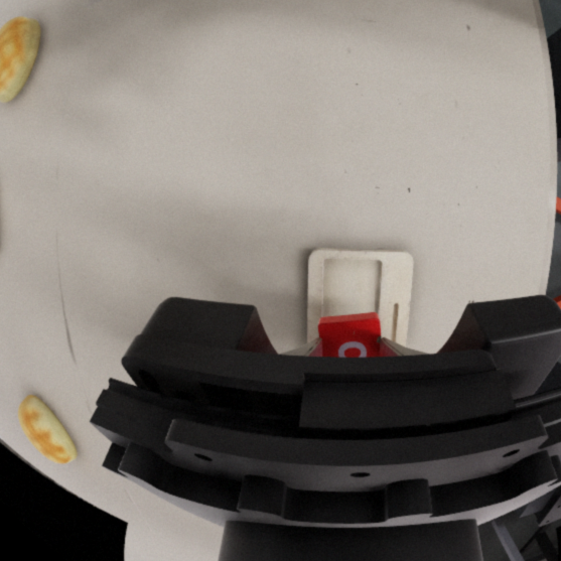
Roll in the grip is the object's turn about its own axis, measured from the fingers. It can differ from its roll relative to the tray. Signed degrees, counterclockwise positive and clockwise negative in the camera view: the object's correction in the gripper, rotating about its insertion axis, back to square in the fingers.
-6°

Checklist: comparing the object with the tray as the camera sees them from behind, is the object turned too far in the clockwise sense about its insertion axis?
No

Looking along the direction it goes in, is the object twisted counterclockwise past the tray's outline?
Yes.

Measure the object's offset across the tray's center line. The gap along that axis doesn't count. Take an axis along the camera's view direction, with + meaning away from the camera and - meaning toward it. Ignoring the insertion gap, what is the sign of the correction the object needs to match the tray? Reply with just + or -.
-
